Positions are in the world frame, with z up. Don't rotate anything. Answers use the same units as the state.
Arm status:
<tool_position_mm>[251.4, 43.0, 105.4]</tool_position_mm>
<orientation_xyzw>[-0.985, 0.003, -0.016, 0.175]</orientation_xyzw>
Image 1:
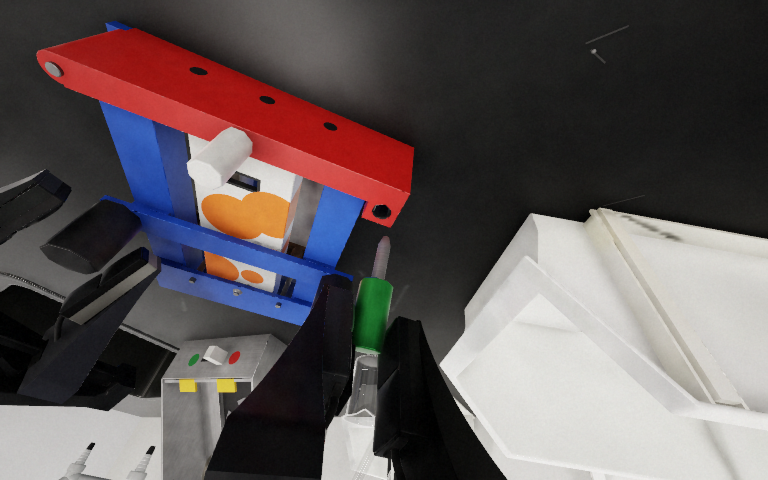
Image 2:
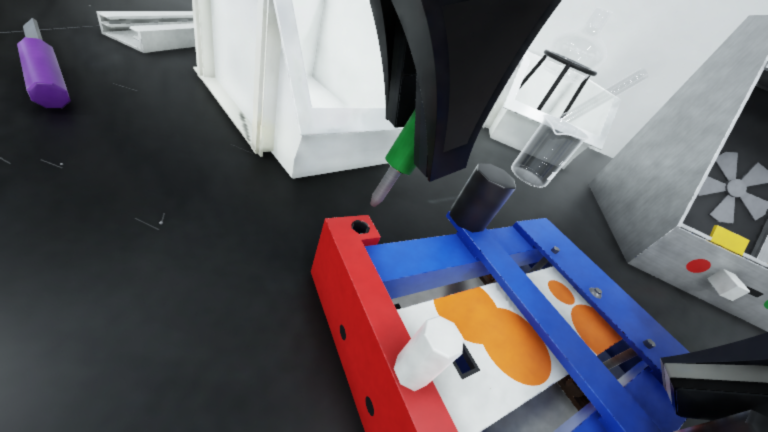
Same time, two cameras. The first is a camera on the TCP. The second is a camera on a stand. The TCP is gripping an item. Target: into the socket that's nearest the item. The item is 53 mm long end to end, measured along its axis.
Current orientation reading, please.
[-0.985, 0.003, -0.016, 0.175]
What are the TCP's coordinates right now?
[251.4, 43.0, 105.4]
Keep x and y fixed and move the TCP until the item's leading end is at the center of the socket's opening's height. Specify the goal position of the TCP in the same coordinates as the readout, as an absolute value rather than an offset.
[251.4, 43.0, 97.0]
